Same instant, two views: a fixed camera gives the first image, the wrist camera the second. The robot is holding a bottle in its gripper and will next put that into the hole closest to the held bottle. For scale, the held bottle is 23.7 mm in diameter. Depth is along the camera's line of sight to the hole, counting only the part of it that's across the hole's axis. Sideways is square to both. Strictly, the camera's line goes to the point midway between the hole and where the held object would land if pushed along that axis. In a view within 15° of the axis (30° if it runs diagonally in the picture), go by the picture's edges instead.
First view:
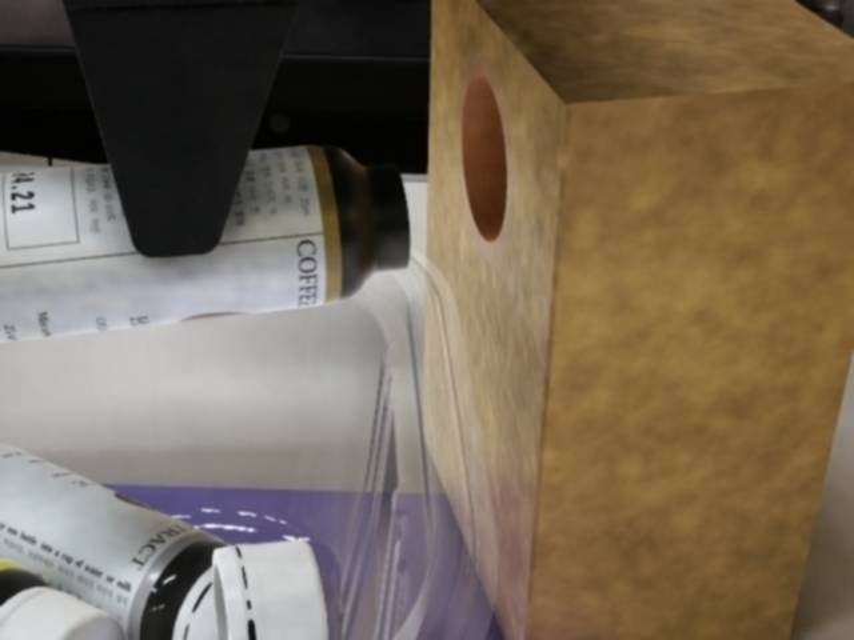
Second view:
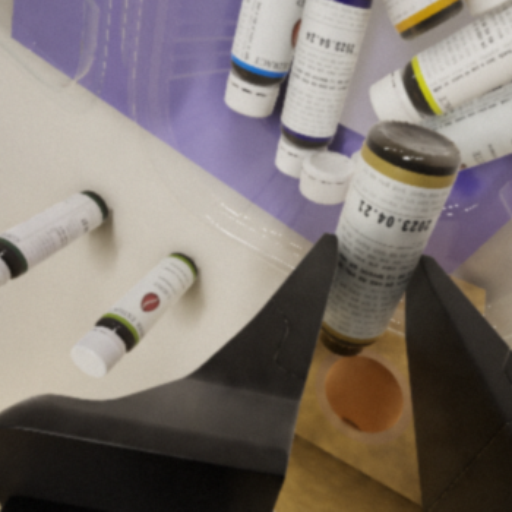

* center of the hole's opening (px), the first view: (483, 159)
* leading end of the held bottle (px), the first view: (398, 217)
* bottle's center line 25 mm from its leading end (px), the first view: (231, 234)
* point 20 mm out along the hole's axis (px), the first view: (360, 169)
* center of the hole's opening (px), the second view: (364, 390)
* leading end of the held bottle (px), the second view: (342, 335)
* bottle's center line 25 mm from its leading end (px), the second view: (364, 278)
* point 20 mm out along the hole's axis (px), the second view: (381, 352)
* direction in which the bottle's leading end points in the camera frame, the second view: [-0.23, 0.84, 0.50]
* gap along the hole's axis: 17 mm
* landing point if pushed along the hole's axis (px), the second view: (331, 366)
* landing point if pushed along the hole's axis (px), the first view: (505, 207)
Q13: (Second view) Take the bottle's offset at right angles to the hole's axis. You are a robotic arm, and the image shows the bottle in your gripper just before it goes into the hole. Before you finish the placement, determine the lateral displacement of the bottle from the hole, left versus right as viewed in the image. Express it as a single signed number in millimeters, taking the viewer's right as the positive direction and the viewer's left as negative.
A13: -13 mm
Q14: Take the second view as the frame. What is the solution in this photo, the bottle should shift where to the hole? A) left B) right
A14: B
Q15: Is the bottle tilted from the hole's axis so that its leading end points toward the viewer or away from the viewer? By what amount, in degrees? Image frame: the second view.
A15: 1° toward
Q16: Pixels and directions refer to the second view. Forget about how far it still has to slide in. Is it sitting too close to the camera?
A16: No
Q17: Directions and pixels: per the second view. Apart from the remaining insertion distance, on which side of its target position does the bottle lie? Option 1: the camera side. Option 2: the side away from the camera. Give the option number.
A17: 2
